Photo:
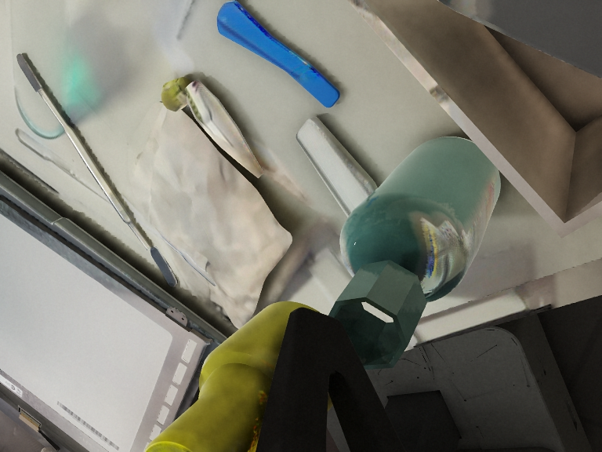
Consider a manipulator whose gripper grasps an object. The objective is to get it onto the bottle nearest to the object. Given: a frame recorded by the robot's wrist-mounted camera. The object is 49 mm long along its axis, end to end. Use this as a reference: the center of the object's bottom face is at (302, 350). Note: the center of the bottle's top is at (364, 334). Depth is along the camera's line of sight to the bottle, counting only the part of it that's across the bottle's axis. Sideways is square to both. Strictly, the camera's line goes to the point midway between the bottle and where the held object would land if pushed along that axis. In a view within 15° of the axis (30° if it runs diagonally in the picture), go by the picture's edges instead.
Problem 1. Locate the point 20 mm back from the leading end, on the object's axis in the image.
(260, 392)

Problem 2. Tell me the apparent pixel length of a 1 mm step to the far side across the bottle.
2.9

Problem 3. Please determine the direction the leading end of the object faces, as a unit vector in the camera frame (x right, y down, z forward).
[0.48, -0.29, 0.83]

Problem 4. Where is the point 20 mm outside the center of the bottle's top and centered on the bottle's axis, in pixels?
(337, 381)

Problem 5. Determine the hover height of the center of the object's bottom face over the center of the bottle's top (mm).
12.9

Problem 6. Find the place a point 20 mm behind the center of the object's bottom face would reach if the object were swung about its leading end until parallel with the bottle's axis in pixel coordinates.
(265, 401)

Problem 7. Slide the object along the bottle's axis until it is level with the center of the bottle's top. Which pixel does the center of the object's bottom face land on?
(321, 323)

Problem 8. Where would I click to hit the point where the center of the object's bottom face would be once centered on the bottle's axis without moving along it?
(348, 363)

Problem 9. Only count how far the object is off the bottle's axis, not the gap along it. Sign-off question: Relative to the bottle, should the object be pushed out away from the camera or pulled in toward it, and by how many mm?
In toward the camera, 5.4 mm

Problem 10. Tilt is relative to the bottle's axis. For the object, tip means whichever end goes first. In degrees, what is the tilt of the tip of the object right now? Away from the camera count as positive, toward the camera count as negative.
+3°

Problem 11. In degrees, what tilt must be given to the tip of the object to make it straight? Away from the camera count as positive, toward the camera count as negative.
-3°

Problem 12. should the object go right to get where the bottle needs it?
yes

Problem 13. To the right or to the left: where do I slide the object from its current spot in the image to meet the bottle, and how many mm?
To the right, 11.4 mm
